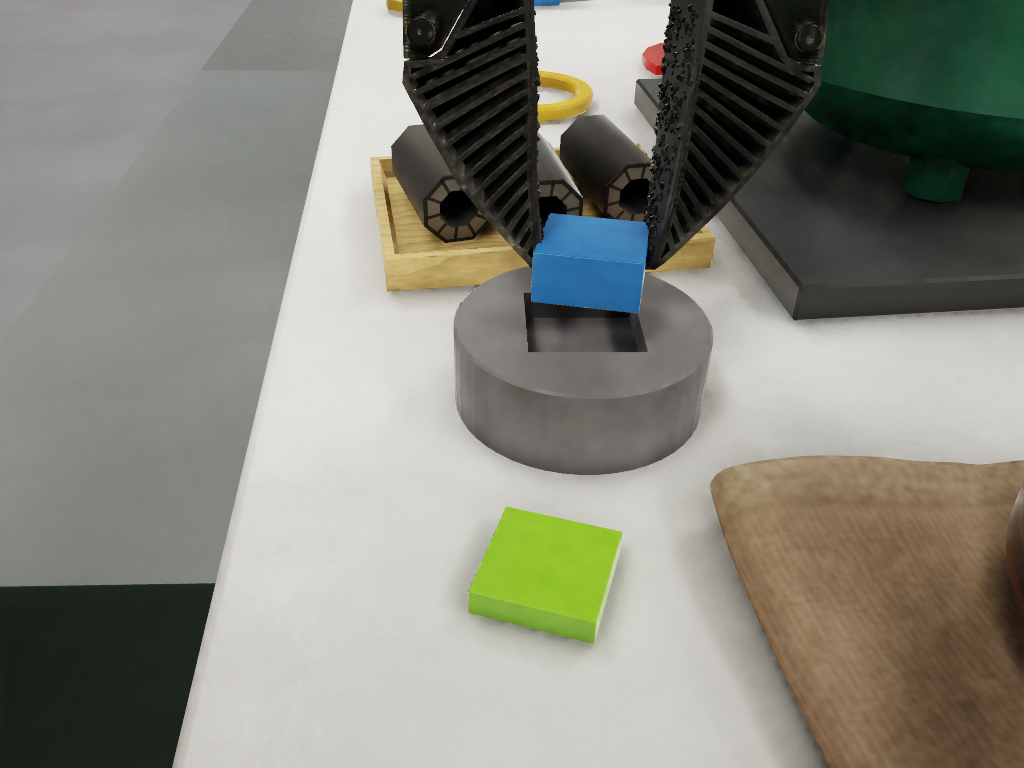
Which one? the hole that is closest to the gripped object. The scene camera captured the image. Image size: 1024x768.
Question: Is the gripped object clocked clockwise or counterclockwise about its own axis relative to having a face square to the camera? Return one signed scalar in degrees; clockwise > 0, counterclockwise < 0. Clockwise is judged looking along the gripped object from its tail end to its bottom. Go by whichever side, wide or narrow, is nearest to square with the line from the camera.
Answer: 4
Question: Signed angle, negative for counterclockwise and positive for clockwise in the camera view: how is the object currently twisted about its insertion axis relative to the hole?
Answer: 12°
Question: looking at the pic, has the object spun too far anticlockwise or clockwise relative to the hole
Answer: clockwise
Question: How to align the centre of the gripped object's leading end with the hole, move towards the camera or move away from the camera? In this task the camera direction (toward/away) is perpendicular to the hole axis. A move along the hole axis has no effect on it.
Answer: towards
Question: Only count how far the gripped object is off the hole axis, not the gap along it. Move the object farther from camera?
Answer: No
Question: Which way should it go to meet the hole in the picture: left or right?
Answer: Left
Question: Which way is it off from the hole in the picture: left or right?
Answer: Right
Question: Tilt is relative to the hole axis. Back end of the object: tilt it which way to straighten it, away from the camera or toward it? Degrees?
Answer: Toward the camera, 3°
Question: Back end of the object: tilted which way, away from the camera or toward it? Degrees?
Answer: Away from the camera, 3°
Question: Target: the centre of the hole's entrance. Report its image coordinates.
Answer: (582, 320)
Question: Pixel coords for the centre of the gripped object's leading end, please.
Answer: (590, 285)
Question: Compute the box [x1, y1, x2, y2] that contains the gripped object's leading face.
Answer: [530, 259, 645, 314]
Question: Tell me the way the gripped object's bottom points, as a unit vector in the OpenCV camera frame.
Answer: [-0.03, 0.85, 0.53]
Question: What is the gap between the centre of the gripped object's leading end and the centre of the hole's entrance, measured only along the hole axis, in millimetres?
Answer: 9 mm
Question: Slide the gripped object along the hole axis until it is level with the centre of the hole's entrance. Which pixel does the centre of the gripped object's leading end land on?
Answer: (587, 318)
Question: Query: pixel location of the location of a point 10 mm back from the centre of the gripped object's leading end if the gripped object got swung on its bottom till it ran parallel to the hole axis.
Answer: (593, 246)
